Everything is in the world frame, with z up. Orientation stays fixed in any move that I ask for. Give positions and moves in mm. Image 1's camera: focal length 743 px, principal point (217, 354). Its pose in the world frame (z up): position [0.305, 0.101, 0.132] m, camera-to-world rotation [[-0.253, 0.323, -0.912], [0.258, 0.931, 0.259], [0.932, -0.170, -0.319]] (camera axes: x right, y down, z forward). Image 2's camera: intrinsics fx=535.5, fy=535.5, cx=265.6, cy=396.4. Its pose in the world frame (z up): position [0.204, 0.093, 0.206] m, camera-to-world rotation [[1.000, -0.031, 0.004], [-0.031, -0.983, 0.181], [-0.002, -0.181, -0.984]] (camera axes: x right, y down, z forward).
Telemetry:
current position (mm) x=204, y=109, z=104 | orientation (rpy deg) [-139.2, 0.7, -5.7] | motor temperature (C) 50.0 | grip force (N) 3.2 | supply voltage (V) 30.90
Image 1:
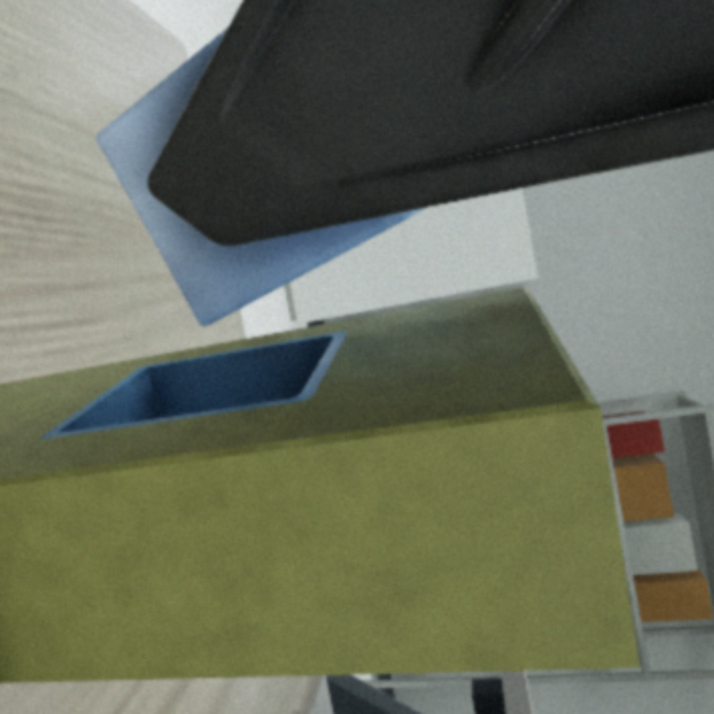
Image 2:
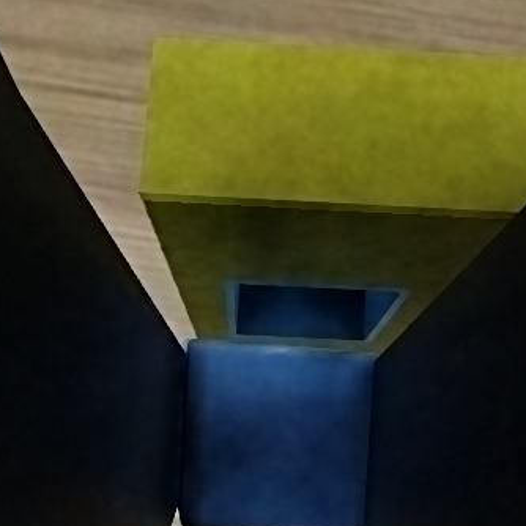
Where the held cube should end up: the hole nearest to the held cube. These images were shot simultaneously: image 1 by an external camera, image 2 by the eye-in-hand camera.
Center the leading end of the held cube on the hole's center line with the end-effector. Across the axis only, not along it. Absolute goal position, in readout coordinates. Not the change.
x=211, y=108, z=85

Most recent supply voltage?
30.90 V
